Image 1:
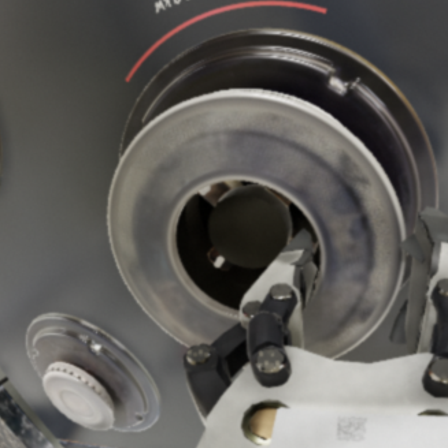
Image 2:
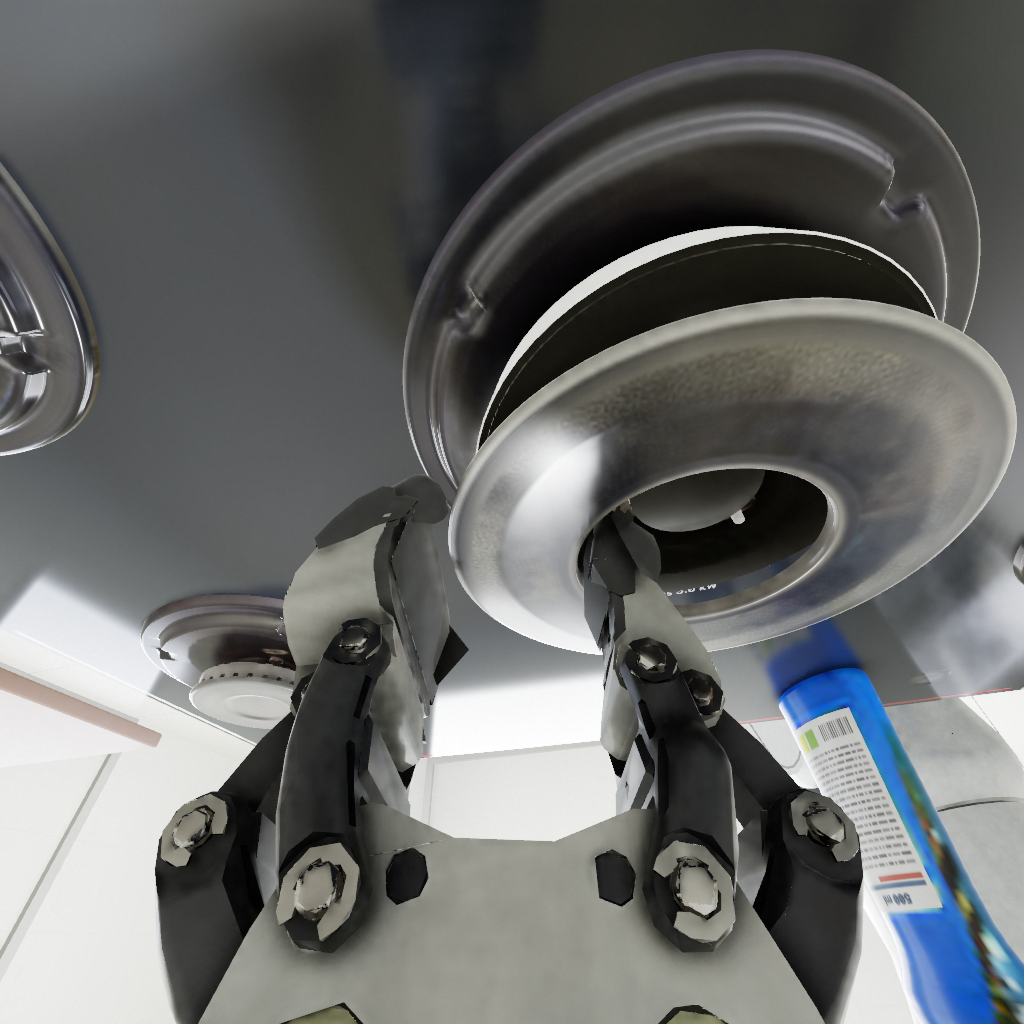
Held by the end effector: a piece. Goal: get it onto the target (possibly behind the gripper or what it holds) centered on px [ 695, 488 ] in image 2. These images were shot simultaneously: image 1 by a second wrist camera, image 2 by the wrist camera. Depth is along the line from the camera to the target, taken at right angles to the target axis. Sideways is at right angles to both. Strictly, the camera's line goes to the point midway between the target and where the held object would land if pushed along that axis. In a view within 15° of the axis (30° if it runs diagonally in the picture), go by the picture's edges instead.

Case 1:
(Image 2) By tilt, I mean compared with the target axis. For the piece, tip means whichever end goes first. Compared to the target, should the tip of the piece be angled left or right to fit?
Left.
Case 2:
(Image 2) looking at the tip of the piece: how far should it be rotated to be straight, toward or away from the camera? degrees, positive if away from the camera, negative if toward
+1.8°
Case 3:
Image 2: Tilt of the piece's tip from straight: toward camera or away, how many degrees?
Toward, 1.8°
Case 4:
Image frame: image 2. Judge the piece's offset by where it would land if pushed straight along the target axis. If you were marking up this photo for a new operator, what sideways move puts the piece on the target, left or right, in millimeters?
Right, 6.4 mm
